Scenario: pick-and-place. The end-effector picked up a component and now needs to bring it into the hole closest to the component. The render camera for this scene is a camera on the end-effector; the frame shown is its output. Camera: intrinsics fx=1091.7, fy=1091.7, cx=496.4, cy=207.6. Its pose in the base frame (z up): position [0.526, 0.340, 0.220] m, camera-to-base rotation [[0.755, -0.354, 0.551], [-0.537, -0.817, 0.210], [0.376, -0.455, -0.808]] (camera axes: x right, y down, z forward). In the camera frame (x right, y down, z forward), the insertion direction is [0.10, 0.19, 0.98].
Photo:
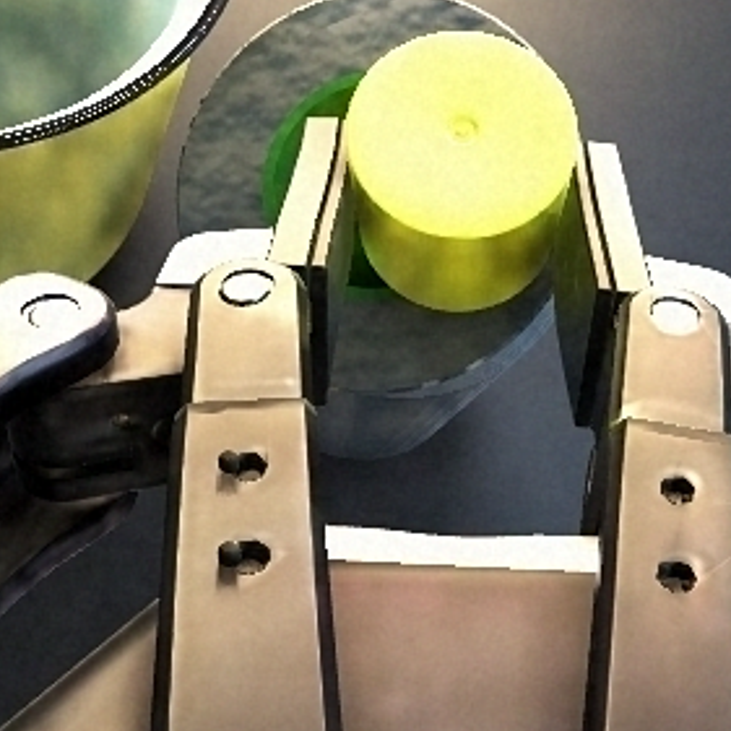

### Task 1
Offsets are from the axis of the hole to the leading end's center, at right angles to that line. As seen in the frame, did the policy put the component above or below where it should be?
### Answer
Below
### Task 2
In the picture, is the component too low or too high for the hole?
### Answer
It's too low in the picture.
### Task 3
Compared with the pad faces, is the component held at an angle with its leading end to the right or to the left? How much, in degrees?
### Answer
2° right
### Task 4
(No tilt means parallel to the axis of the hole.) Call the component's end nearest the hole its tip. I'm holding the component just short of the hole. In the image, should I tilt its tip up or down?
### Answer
Up
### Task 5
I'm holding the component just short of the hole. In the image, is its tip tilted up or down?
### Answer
Down
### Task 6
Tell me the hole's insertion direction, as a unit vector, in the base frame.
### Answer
[0.55, 0.00, -0.84]
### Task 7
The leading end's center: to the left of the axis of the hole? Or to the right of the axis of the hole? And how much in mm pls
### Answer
13.9 mm right
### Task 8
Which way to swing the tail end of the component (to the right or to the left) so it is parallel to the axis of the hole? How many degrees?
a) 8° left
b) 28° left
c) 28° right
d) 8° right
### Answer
a
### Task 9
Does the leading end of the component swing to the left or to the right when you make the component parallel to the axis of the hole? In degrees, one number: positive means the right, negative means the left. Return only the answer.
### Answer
8
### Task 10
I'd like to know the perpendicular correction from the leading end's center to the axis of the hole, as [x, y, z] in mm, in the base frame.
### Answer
[-6.8, 13.1, -4.4]
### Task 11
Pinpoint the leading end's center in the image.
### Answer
[458, 217]
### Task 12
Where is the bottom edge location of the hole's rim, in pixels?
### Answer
[374, 288]
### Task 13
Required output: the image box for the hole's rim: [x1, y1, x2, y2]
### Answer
[273, 81, 480, 287]
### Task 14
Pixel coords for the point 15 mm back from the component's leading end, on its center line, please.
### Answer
[460, 176]
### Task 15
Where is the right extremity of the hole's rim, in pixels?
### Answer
[481, 180]
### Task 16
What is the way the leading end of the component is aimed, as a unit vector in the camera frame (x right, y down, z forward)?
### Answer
[-0.05, 0.39, 0.92]
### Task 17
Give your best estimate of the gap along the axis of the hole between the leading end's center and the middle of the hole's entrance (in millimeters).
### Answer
5.2
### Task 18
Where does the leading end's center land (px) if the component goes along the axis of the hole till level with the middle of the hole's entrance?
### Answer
[462, 222]
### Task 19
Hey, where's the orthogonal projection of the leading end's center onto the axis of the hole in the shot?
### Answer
[369, 176]
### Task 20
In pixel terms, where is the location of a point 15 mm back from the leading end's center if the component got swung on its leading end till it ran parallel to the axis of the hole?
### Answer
[443, 197]
